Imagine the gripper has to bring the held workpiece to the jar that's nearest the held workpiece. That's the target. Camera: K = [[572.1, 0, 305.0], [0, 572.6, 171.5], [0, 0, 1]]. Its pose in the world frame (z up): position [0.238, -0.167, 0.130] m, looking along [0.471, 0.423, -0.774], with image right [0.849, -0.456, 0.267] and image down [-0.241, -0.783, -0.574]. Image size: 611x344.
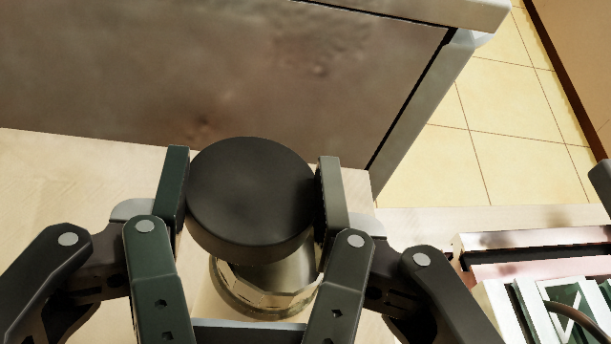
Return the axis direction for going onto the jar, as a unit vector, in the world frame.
[0.00, 0.00, -1.00]
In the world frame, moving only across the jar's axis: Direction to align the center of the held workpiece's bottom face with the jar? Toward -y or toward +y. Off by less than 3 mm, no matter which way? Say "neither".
-y
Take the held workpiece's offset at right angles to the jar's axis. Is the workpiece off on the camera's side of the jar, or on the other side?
the other side
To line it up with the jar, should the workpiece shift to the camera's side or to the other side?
the camera's side
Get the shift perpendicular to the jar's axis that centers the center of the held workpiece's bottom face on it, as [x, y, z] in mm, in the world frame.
[5.8, -14.6, 0.0]
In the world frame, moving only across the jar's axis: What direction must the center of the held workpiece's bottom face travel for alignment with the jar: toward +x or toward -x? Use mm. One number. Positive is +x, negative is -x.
5.8
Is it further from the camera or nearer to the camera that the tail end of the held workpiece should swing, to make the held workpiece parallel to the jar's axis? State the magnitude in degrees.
0°
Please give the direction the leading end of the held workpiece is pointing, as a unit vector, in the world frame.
[0.06, -0.07, -1.00]
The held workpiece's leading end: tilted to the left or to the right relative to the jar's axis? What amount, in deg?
Right, 5°
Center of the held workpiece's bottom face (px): (248, 208)
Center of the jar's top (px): (277, 243)
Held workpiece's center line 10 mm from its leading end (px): (252, 192)
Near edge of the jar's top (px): (258, 292)
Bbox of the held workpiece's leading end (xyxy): [182, 158, 313, 265]
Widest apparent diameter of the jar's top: 112 px
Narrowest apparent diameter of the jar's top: 97 px
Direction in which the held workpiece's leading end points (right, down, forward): [-0.18, 0.61, 0.77]
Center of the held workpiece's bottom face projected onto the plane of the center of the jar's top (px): (246, 215)
